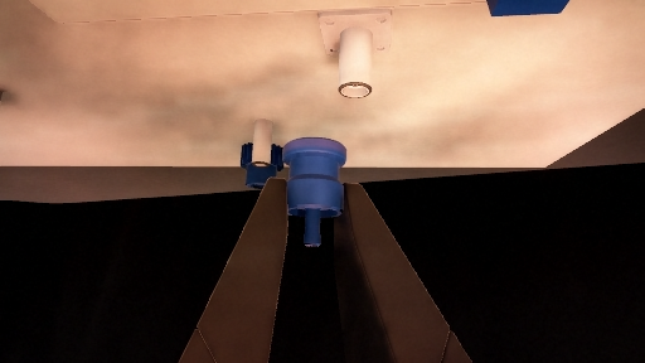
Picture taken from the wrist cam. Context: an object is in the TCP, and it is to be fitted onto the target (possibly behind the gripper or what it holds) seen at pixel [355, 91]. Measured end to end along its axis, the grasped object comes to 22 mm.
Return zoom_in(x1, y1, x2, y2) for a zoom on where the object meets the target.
zoom_in(200, 40, 480, 320)
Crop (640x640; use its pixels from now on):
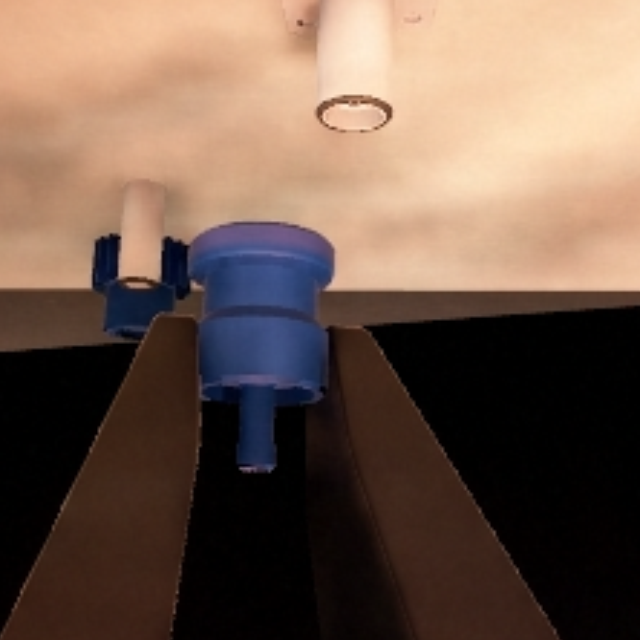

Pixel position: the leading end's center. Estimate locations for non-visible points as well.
(262, 247)

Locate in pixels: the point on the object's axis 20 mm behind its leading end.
(256, 449)

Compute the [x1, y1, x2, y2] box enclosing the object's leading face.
[189, 219, 335, 271]

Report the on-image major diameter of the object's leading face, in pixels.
146 px

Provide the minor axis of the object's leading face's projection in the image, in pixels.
51 px

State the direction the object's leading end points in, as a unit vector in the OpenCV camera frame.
[0.02, -0.96, 0.27]

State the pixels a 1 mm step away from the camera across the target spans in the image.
4.1

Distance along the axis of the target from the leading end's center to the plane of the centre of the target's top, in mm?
16.7 mm

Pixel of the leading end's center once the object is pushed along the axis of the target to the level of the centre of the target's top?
(268, 91)

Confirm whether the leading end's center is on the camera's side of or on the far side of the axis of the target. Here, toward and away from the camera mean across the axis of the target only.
Camera's side

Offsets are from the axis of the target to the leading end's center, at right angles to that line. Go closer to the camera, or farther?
Farther.

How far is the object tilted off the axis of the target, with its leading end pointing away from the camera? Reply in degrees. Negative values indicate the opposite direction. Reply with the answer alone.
+3

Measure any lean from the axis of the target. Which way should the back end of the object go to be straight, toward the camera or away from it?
Away from the camera, by 3°.

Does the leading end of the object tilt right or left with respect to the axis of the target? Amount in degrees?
Left, 1°

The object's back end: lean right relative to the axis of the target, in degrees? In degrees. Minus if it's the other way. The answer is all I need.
+1
